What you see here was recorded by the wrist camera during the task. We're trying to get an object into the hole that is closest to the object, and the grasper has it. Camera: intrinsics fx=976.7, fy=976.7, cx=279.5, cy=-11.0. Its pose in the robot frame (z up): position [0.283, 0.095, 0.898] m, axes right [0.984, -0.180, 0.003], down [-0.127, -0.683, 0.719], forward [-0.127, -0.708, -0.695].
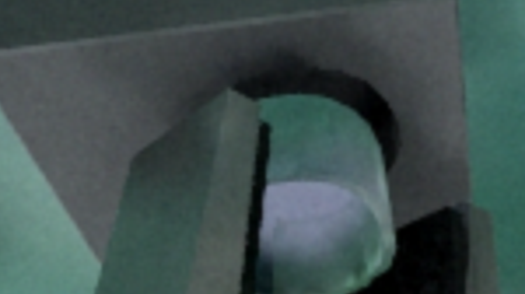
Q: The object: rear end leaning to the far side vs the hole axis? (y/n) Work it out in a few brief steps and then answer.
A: Leading end at (294, 159)
10 mm back along its center line: (298, 223)
If it were straight, that would be at (295, 227)
The difference has a component of 3.3 px to the near side
At about 4.19 px/mm, that's 3.3 / 4.19 = 0.8 mm
Its rear end leans asin(0.8 / 10) = 5° that way, so its leading end points to the far side
So: No
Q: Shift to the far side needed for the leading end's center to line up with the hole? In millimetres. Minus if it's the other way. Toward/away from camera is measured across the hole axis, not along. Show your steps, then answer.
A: Leading end at (294, 159), hole at (305, 137)
Gap along the axis ≈ 4.1 mm
Pushed straight in, it lands at (294, 134)
Its miss has a component of 3.3 px to the near side
Scale that way ≈ 4.35 px/mm
Offset = 3.3 / 4.35 = 0.8 mm
So: 0.8
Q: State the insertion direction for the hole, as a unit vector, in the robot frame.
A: [0.00, 0.00, -1.00]
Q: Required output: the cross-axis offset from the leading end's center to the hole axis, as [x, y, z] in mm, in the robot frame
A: [1.4, -1.0, 0.0]
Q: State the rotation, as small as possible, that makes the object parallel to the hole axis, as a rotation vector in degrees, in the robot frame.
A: [4, -3, 0]
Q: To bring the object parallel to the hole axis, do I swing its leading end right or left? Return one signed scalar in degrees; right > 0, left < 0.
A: 2
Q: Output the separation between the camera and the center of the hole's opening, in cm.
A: 13.4 cm
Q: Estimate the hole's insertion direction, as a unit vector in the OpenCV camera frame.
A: [0.00, -0.72, 0.69]
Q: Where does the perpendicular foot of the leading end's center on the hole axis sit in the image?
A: (306, 162)
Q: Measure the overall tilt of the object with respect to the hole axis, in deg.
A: 5 degrees
